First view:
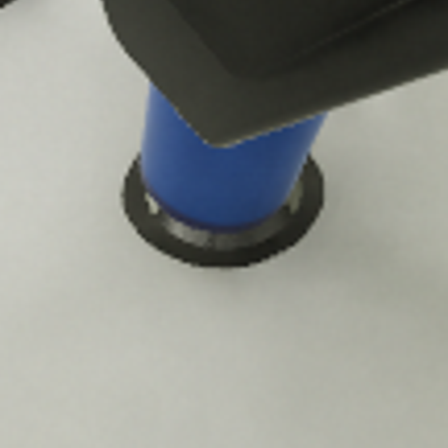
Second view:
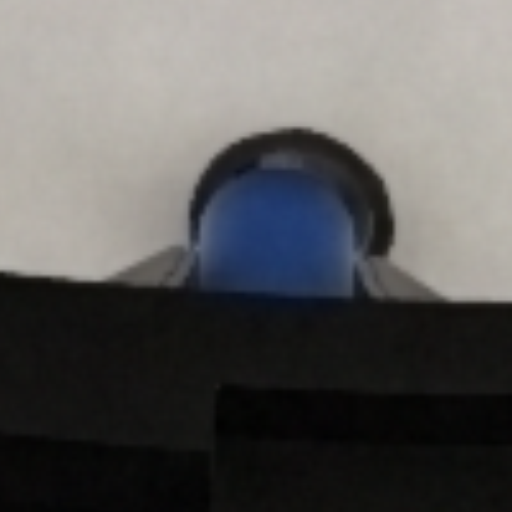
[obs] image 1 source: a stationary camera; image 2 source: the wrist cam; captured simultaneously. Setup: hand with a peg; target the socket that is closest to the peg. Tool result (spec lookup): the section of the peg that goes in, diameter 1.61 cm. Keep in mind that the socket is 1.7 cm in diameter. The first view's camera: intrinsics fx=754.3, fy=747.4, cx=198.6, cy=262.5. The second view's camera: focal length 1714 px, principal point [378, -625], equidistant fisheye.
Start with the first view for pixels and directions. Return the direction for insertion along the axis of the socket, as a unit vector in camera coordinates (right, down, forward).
[0.03, 0.54, 0.84]

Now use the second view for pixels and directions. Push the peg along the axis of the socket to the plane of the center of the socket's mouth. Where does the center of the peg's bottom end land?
[277, 227]

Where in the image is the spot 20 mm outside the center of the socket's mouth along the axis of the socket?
[293, 258]

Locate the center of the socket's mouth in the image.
[292, 226]

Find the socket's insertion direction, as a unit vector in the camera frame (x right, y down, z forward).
[-0.05, 0.33, 0.94]

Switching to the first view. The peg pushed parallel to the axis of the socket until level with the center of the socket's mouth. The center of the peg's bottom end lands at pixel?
[216, 195]

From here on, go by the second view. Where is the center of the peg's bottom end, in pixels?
[276, 234]

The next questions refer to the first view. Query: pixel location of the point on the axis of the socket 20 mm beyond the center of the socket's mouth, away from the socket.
[223, 43]

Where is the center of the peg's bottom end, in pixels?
[216, 167]

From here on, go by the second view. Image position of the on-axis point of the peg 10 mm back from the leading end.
[274, 270]

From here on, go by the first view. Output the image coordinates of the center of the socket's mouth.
[223, 185]

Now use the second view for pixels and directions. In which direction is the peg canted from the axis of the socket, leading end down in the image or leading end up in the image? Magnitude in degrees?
12° up

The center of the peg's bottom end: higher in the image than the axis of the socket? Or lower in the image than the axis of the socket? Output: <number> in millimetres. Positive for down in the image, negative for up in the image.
0
